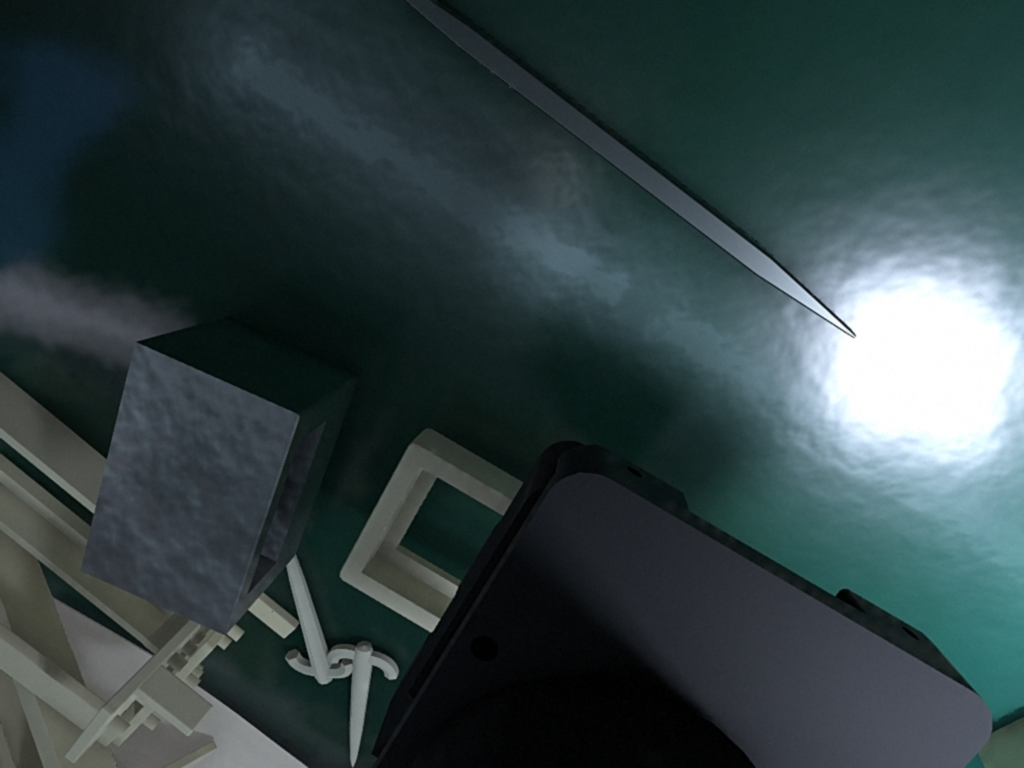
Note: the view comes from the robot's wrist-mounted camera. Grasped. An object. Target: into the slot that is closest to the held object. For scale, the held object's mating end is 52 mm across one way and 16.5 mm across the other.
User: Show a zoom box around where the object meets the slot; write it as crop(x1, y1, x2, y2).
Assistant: crop(170, 250, 620, 700)
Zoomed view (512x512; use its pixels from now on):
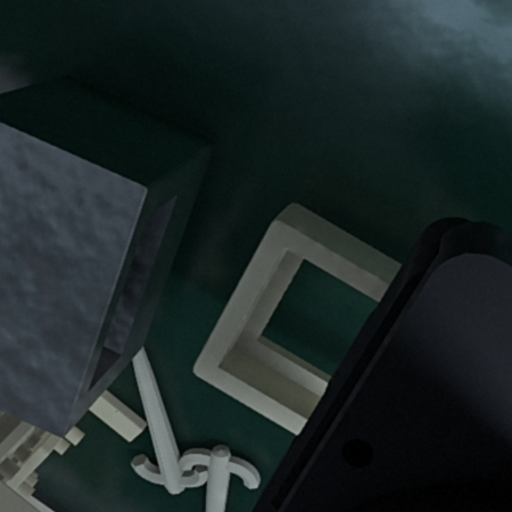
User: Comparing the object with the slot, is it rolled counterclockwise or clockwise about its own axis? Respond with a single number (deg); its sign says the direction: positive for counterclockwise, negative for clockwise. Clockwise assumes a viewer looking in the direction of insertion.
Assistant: -2.7
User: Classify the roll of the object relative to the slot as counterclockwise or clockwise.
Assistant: Clockwise
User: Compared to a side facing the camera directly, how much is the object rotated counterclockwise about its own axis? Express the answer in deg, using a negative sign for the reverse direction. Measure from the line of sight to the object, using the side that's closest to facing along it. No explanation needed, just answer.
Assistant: 28.8
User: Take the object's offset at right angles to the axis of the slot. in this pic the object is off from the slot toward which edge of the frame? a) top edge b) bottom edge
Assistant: a
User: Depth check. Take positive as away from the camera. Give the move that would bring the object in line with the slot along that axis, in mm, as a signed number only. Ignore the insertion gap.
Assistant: -4.2
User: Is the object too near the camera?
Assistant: No
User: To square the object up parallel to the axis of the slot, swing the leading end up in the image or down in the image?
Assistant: Down
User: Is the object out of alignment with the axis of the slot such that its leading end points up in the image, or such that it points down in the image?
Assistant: Up
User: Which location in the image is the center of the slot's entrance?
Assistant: [133, 292]
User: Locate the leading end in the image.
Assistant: [241, 285]
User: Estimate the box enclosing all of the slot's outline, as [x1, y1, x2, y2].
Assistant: [87, 193, 178, 393]
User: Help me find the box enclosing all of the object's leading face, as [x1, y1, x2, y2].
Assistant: [189, 200, 291, 371]
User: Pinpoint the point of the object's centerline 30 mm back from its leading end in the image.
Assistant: [335, 340]
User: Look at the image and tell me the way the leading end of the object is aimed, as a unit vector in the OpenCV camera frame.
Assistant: [-0.86, -0.50, 0.02]
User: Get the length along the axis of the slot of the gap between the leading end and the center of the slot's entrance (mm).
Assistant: 24.5 mm
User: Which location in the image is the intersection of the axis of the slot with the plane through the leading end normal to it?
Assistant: [217, 330]
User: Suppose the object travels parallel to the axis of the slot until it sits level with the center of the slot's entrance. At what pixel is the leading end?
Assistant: [160, 249]
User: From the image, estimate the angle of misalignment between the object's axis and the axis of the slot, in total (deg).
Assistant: 6.3°
